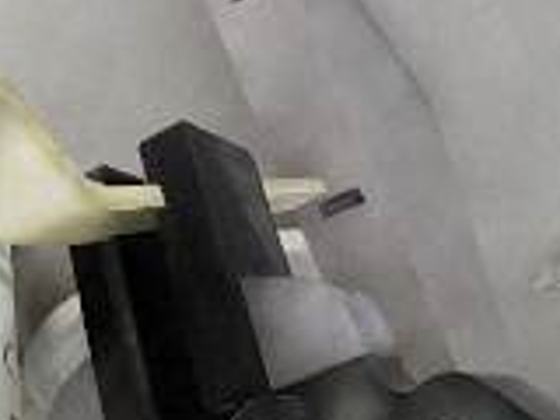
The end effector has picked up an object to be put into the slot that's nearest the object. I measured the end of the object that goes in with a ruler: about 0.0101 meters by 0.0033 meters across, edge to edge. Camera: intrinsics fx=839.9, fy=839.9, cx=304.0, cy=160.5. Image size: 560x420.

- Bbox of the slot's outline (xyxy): [316, 185, 365, 220]
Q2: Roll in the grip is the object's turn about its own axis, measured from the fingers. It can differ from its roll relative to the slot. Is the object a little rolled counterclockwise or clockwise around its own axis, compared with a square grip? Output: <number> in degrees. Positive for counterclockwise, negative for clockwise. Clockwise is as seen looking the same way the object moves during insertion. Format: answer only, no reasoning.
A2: 2
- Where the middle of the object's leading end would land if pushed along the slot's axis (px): (322, 192)
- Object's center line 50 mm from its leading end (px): (207, 203)
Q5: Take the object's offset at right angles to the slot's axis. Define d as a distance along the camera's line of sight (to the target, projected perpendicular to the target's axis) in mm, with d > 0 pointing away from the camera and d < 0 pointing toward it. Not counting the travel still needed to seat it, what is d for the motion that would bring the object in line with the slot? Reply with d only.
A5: -4
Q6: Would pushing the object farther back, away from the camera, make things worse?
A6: Yes
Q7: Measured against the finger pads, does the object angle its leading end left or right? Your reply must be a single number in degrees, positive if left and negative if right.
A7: 0
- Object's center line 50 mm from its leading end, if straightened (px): (202, 207)
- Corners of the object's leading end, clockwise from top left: (283, 197), (321, 177), (327, 190), (289, 210)
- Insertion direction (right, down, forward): [0.33, 0.00, 0.94]
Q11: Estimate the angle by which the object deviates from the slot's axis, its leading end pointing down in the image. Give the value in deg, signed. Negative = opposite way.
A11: 1
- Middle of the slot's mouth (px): (340, 202)
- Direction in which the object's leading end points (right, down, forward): [0.31, 0.01, 0.95]
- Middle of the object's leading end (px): (305, 194)
